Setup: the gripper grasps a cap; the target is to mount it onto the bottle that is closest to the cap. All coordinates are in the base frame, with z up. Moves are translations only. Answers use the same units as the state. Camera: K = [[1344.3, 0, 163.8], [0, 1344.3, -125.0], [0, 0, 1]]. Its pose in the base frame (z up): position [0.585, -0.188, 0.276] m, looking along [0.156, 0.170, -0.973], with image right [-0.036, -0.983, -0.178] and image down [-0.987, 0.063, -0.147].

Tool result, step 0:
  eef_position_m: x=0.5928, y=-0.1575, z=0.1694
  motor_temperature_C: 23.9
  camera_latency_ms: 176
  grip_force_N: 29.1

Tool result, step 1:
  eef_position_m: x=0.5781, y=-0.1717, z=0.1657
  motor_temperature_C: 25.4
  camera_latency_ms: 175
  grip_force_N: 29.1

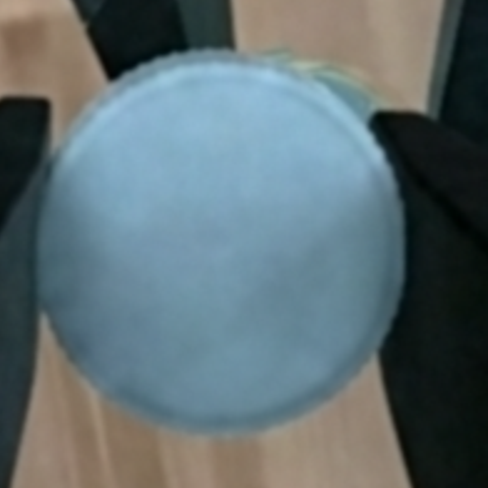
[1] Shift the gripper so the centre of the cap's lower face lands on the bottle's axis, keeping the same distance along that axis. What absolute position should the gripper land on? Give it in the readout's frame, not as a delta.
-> x=0.5789, y=-0.1761, z=0.1657
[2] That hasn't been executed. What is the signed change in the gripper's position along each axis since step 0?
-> x=-0.0147, y=-0.0142, z=-0.0037
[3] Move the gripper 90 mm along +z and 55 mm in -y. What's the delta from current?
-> x=0.0000, y=-0.0550, z=0.0900
